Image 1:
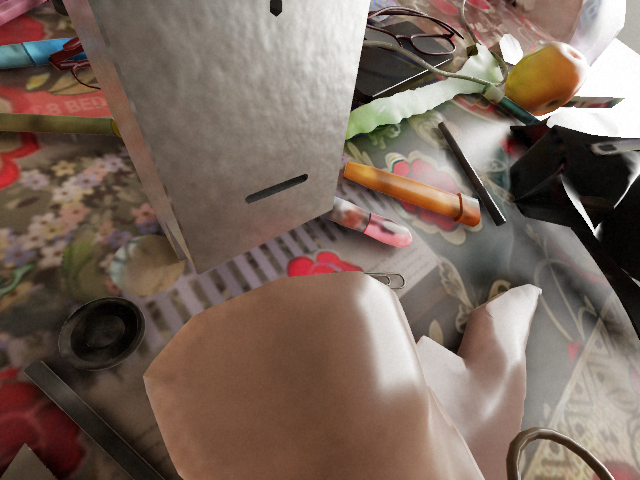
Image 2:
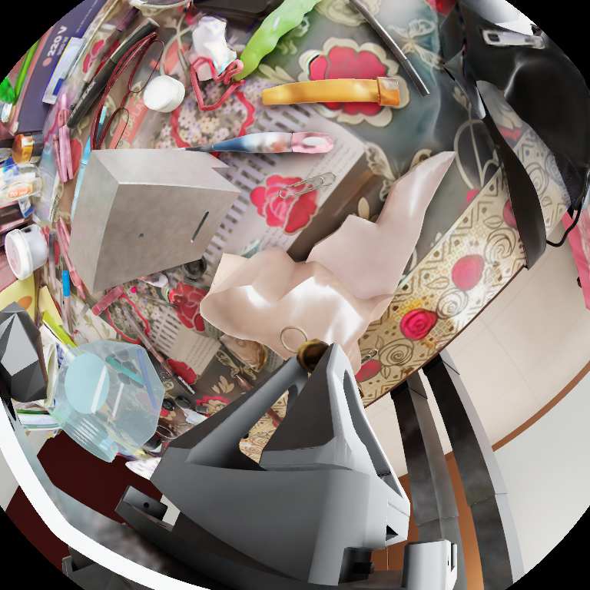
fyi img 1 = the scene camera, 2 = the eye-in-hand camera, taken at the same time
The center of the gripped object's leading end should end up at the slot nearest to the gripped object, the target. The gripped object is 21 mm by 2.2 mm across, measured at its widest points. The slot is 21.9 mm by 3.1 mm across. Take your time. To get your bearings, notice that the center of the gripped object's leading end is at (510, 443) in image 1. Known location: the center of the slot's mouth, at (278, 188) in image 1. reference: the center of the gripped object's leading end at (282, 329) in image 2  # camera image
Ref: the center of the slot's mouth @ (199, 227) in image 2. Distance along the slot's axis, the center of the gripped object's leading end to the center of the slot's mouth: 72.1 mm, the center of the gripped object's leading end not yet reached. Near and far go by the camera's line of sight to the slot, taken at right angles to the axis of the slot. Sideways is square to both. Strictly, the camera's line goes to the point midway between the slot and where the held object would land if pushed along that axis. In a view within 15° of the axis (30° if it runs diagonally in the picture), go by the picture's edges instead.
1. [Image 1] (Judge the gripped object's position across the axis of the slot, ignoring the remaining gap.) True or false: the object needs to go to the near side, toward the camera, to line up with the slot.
False

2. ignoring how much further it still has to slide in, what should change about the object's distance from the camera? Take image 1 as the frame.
make it farther

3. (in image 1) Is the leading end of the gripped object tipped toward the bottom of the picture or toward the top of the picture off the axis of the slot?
Down
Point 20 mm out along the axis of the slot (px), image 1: (321, 228)
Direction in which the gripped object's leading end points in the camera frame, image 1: [-0.67, -0.57, 0.47]
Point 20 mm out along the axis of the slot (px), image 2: (222, 249)
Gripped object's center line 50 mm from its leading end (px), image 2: (356, 391)
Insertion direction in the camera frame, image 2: [-0.74, -0.67, 0.04]
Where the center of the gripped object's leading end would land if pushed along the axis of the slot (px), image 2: (187, 239)
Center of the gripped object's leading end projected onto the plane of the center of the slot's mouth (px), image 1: (253, 183)

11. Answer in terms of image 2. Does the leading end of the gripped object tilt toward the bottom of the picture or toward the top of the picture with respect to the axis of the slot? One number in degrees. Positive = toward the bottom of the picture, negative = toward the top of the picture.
+1

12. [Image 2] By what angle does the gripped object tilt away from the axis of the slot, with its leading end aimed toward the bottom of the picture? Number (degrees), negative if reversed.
+1
